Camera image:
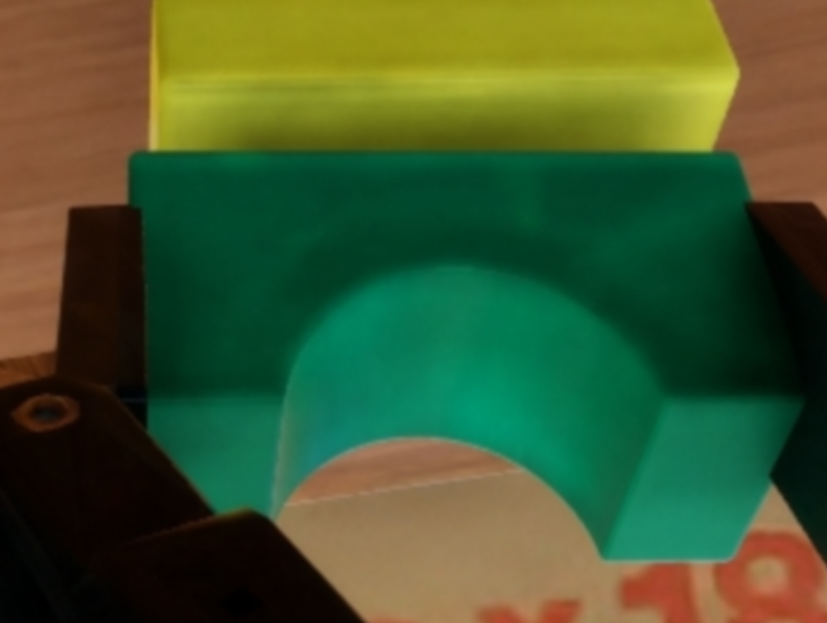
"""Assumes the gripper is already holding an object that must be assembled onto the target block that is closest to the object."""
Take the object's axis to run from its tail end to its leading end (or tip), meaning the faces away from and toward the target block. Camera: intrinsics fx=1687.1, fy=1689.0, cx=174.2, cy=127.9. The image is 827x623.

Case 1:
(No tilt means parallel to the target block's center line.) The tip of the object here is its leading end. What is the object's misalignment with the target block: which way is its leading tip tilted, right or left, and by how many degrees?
Right, 2 degrees

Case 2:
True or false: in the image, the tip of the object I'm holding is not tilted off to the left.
True

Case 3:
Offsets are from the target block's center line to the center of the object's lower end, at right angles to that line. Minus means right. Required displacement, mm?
-3.3 mm

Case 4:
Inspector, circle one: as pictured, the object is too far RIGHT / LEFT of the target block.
Left
